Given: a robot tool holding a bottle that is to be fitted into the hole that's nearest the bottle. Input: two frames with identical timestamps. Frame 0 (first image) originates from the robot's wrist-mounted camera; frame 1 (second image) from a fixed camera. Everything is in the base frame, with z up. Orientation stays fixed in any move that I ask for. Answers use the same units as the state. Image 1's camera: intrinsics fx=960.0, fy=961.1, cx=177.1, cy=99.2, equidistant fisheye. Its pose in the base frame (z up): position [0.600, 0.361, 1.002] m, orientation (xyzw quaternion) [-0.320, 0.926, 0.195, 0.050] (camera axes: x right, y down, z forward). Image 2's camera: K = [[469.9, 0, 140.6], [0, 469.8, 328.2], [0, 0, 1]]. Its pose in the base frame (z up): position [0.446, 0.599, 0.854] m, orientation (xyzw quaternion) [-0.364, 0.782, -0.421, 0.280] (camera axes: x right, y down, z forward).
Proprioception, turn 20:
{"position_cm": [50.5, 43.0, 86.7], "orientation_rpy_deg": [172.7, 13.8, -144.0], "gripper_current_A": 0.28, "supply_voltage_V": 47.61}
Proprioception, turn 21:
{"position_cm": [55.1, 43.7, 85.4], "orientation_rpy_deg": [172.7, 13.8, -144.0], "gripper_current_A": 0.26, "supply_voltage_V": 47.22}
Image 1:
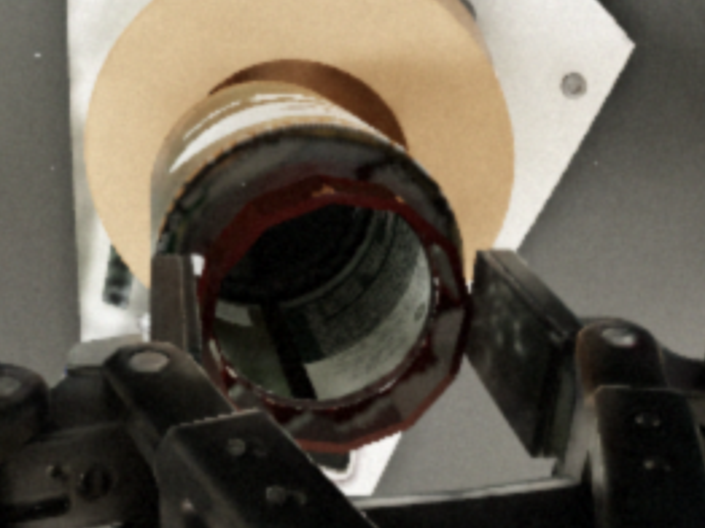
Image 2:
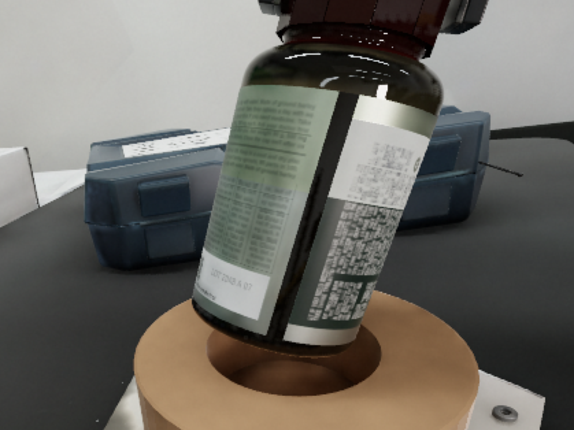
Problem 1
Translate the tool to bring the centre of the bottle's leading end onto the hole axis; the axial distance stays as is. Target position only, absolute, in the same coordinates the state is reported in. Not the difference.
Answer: [54.6, 43.0, 85.4]
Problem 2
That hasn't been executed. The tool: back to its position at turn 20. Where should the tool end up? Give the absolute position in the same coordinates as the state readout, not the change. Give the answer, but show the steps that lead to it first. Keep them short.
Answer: Now at [55.1, 43.7, 85.4]
Move by [-4.6, -0.7, 1.3]
x: 55.1 - 4.6 = 50.5
y: 43.7 - 0.7 = 43.0
z: 85.4 + 1.3 = 86.7
=> [50.5, 43.0, 86.7]
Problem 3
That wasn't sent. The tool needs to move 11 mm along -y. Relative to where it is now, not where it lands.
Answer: [0.0, -1.1, 0.0]
